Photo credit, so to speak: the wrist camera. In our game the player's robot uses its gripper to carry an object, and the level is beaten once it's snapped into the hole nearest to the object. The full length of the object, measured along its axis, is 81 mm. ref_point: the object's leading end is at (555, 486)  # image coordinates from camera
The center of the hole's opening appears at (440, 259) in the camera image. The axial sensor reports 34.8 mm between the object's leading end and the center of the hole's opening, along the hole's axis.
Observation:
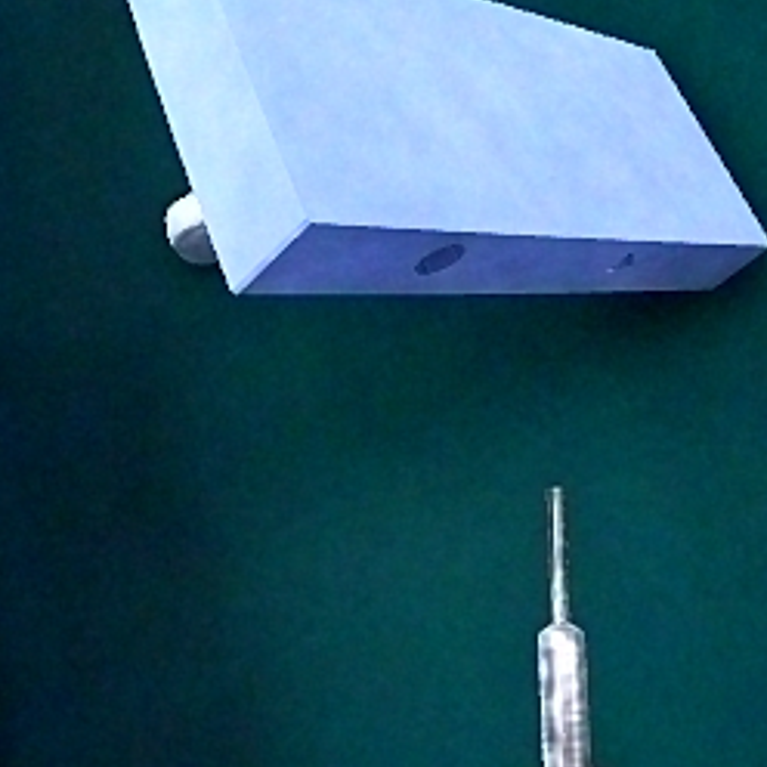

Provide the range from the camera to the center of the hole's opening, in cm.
16.5 cm
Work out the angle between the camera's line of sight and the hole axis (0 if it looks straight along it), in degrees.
69°
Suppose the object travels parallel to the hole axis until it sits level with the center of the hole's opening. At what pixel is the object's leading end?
(441, 259)
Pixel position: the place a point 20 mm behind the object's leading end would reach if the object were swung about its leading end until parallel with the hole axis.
(628, 623)
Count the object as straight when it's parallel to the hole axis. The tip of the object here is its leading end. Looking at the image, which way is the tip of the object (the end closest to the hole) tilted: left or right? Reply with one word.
right
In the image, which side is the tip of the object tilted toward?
Right
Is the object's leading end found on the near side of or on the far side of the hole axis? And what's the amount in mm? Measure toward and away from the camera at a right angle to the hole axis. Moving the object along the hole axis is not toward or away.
Far side, 0.2 mm
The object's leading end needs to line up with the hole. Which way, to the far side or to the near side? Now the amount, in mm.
Near side, 0.2 mm
